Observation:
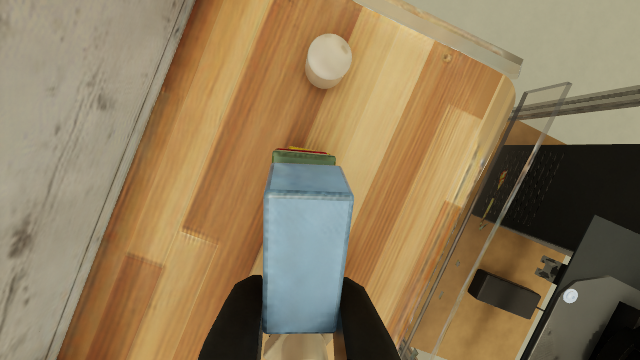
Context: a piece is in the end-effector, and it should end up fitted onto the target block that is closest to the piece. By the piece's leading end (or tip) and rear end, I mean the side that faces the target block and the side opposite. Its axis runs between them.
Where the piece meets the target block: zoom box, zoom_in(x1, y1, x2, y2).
zoom_in(170, 120, 400, 350)
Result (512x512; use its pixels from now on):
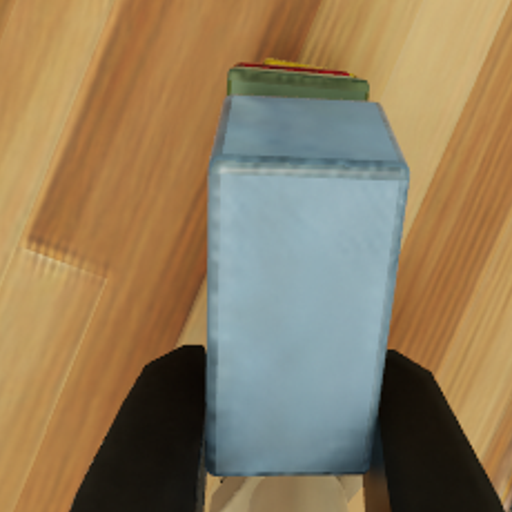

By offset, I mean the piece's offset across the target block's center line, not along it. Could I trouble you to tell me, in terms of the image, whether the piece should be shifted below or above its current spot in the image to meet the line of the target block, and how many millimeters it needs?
Above, 1.9 mm

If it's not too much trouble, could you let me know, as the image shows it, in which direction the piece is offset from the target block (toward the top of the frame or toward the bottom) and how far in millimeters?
Toward the bottom of the frame, 1.9 mm

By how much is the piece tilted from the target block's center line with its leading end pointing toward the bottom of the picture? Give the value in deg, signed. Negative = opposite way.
-16

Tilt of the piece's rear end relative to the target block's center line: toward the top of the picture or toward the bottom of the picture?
down

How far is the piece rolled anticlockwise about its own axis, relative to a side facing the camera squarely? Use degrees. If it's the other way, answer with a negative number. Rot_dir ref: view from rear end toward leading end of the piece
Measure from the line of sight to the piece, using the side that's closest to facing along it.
-5

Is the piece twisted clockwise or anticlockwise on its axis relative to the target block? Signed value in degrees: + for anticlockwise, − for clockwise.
2

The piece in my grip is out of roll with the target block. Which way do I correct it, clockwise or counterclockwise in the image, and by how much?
Clockwise, by 2°.

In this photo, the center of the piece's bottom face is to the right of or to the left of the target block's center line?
right

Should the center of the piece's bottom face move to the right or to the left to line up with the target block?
left

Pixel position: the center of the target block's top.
[288, 218]

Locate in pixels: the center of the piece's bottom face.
[294, 240]

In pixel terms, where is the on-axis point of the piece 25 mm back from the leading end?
[297, 323]

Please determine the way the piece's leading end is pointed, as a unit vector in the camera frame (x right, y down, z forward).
[-0.08, -0.39, 0.92]

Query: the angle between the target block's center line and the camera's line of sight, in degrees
14 deg

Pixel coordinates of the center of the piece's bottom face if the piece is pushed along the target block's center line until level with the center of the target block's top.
[292, 226]

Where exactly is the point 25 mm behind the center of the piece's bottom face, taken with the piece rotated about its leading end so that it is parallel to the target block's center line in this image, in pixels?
[301, 283]
